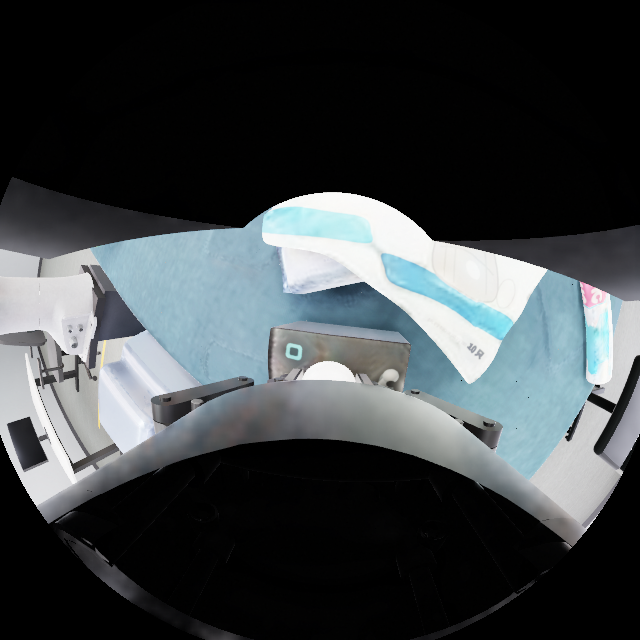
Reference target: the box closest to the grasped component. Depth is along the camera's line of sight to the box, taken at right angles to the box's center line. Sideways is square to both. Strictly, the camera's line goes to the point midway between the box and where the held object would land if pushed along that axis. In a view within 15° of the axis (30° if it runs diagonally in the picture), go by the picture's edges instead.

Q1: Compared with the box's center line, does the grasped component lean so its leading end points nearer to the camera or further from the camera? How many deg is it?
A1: Nearer, 6°

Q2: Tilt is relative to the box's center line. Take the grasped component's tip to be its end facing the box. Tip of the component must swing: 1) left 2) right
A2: 2

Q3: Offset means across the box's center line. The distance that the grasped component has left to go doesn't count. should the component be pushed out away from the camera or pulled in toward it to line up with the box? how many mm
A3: pushed out away from the camera, 13.2 mm

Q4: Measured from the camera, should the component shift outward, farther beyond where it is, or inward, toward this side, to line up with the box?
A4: Outward
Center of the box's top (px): (330, 398)
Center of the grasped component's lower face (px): (328, 385)
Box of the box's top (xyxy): [264, 325, 412, 459]
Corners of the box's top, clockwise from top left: (269, 325), (412, 343), (386, 459), (264, 435)
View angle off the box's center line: 25°
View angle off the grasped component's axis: 30°
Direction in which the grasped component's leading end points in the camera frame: [0.07, -0.24, 0.97]
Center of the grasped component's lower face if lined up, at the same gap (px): (327, 403)
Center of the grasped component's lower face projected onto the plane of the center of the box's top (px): (330, 381)
